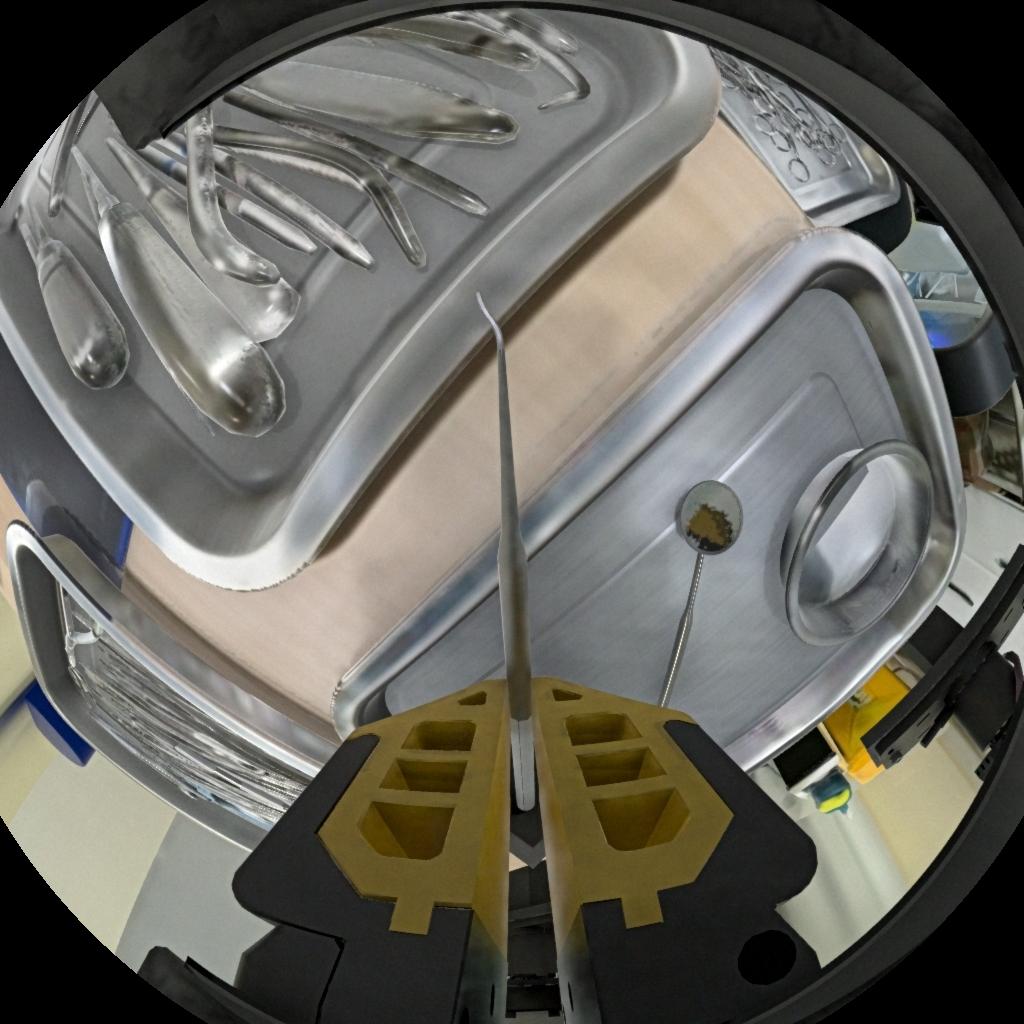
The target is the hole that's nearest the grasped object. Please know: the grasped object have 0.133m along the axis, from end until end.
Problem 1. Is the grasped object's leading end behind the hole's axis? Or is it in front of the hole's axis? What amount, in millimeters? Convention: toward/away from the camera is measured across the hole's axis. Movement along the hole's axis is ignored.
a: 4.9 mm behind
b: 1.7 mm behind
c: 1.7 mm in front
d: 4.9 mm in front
c
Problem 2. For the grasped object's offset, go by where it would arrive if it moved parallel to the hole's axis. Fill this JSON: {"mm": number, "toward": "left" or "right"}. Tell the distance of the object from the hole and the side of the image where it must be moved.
{"mm": 3.1, "toward": "left"}
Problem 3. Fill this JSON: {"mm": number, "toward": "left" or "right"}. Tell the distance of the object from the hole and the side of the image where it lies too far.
{"mm": 3.1, "toward": "right"}
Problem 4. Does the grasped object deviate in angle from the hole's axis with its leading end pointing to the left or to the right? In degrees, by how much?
Right, 1 deg
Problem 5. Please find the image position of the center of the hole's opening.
(515, 800)
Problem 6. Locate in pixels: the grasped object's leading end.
(525, 804)
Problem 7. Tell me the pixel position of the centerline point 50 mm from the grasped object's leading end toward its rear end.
(520, 707)
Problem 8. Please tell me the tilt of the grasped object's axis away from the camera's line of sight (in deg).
27 deg
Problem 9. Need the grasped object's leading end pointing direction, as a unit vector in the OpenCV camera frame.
[0.05, 0.92, 0.38]
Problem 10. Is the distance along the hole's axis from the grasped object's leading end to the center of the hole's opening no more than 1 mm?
Yes
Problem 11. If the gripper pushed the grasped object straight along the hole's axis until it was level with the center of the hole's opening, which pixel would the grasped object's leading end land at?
(525, 804)
